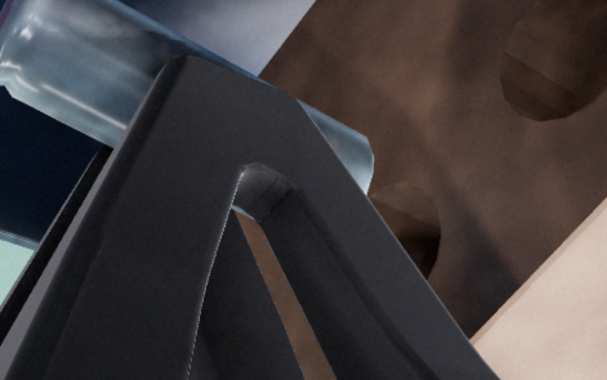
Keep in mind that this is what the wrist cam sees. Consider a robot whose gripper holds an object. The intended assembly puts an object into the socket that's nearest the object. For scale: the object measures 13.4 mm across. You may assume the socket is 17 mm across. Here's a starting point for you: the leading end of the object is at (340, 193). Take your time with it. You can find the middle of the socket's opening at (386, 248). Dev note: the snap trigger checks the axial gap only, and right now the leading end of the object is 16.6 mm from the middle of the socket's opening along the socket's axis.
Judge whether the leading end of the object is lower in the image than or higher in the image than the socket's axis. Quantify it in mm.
4 mm higher
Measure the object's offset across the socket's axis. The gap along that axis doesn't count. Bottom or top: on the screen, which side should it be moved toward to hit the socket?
bottom
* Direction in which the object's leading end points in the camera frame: [0.85, 0.45, 0.26]
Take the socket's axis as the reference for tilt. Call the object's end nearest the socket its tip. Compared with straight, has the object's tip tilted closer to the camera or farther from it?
Closer to the camera.
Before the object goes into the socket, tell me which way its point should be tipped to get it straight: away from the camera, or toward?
Away
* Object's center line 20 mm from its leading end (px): (181, 110)
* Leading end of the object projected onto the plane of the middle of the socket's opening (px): (443, 240)
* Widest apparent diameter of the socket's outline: 140 px
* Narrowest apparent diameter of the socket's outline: 95 px
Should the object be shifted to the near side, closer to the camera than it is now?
No
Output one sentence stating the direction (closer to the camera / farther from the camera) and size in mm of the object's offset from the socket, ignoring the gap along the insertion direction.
The object is 8 mm closer to the camera.
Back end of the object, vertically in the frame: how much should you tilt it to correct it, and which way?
3.4°, down
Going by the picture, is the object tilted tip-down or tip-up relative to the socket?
tip-down
